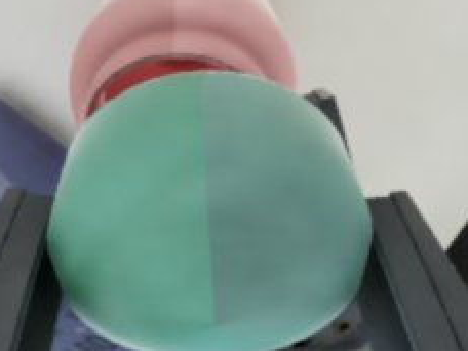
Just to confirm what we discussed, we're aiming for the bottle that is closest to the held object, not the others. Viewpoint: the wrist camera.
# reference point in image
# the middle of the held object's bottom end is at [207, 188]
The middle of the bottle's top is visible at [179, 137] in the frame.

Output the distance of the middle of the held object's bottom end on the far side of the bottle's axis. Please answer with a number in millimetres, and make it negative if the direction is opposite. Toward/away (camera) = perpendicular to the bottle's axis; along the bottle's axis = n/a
5.8
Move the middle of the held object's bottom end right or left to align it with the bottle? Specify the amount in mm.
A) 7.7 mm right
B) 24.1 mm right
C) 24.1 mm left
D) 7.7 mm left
D
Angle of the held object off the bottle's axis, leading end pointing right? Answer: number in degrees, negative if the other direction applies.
0
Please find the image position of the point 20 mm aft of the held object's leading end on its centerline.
[210, 247]
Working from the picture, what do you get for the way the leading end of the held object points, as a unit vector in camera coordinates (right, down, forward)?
[-0.10, -0.49, 0.87]
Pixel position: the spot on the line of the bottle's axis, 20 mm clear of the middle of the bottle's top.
[177, 184]
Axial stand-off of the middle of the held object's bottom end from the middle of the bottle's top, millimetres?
15.2 mm
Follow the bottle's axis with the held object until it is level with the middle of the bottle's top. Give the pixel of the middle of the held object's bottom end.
[205, 153]
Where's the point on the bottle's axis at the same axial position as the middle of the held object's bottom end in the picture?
[177, 171]
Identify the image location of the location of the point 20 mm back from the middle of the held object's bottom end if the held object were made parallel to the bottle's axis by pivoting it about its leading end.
[210, 247]
